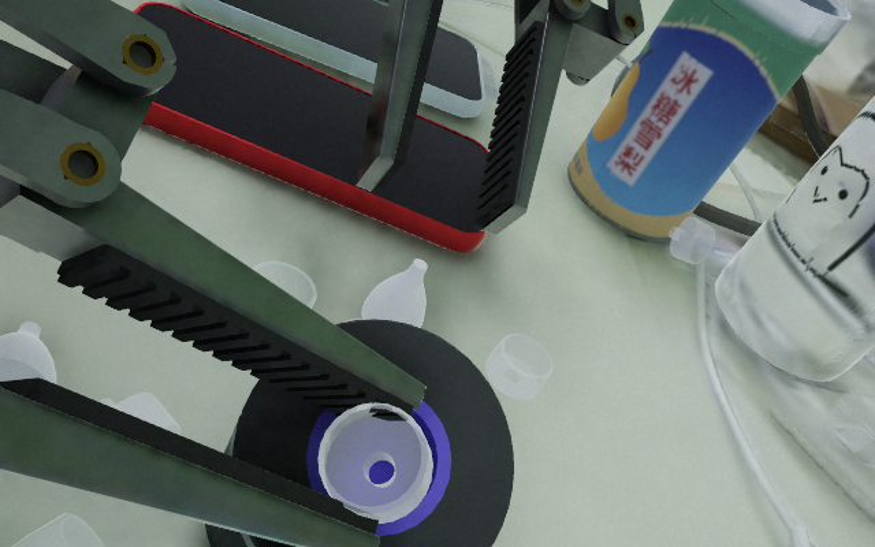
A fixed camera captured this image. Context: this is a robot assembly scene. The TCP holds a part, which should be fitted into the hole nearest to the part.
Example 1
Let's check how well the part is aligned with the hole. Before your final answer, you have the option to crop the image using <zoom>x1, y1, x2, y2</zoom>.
<zoom>210, 257, 500, 547</zoom>
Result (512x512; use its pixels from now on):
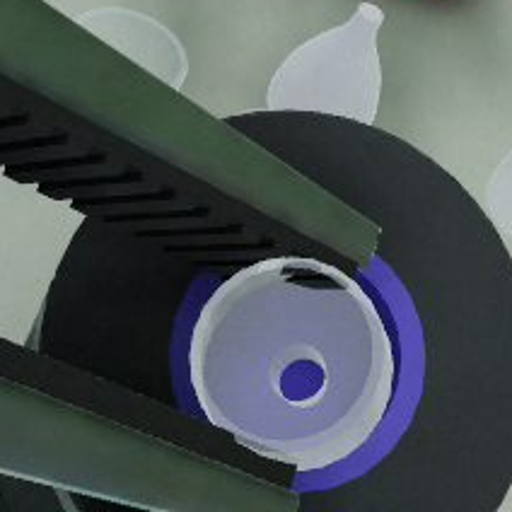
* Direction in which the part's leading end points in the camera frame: [0.03, 0.41, 0.91]

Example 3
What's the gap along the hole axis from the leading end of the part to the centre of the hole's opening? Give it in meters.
Can't tell exactly from nearly end-on: about 0.002 to 0.020 m. A look from the side would settle it.
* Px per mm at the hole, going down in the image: 8.8
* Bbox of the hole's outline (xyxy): [195, 249, 401, 464]
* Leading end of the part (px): (303,382)
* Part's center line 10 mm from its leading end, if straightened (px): (325,374)

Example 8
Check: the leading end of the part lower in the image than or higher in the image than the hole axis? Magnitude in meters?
0.004 m lower

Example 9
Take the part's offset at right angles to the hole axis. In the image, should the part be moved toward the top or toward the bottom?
Top
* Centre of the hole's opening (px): (300,354)

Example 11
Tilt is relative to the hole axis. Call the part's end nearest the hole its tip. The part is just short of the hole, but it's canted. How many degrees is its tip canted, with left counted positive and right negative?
-18.5°

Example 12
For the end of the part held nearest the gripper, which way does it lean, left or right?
left
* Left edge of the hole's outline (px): (195,351)

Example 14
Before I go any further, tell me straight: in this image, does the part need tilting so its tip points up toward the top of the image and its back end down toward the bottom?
Yes
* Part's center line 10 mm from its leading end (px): (293,365)
